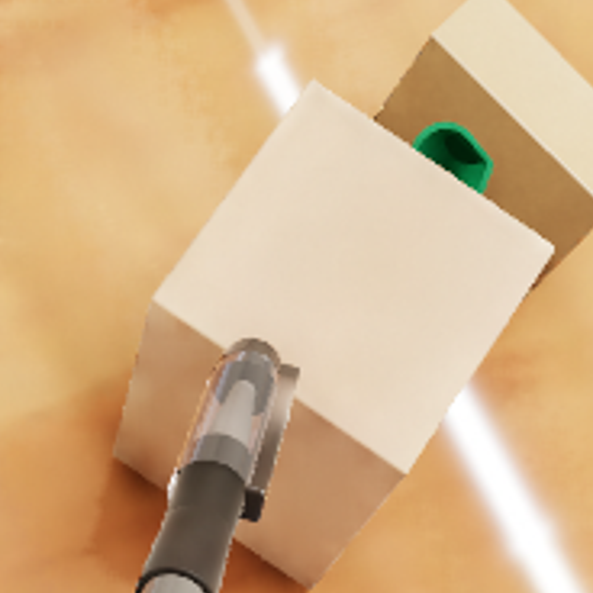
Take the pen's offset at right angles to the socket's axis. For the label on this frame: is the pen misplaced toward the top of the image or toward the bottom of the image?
Top

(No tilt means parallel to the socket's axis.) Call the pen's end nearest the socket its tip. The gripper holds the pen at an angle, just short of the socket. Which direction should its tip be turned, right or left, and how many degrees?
Right, 17 degrees

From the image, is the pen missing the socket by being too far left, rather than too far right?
No

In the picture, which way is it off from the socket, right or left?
right

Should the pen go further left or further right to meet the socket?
left
